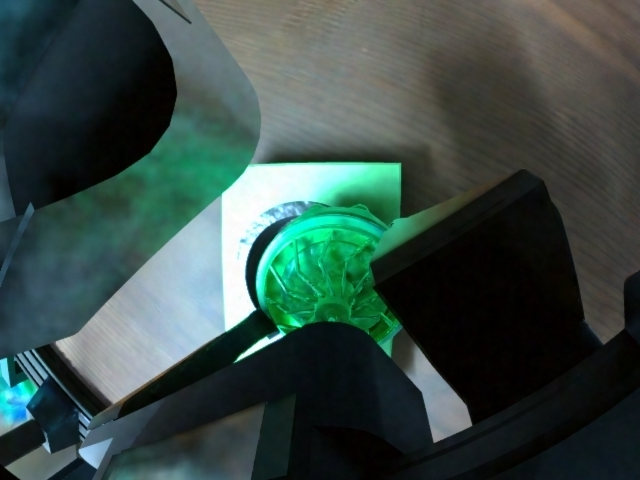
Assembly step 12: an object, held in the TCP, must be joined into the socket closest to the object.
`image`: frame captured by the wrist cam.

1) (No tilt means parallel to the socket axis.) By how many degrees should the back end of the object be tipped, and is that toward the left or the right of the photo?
7°, toward the left.
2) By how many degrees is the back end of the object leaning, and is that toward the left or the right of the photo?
7°, toward the right.
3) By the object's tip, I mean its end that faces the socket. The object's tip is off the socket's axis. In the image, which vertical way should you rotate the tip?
Down
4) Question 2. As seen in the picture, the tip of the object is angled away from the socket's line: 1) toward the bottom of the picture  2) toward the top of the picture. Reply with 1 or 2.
2
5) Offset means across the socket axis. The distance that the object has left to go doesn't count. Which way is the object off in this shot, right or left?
It's off to the right.
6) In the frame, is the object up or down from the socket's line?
It's up from the line in the frame.
